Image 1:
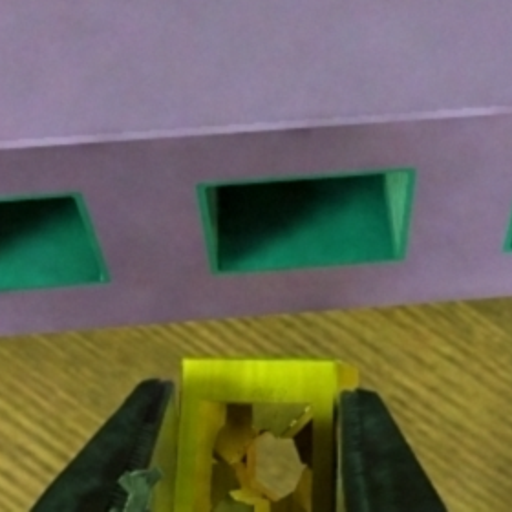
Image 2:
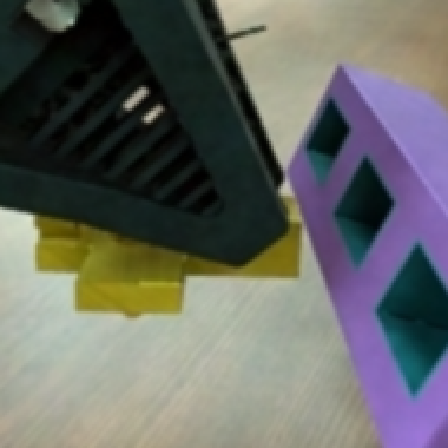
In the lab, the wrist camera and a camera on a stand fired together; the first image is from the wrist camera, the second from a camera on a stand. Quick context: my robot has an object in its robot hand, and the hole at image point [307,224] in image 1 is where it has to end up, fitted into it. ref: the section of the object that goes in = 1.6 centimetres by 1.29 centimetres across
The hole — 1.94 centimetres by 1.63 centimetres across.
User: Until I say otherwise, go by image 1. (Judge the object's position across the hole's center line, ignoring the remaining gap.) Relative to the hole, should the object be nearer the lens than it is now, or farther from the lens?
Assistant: Nearer

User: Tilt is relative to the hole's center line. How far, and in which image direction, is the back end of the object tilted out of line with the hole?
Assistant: 6° to the left

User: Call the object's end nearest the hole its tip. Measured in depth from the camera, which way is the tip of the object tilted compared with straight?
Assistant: Toward the camera

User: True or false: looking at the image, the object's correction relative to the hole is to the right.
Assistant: True

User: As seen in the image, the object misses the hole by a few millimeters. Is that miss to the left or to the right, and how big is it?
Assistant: To the left, 5 mm
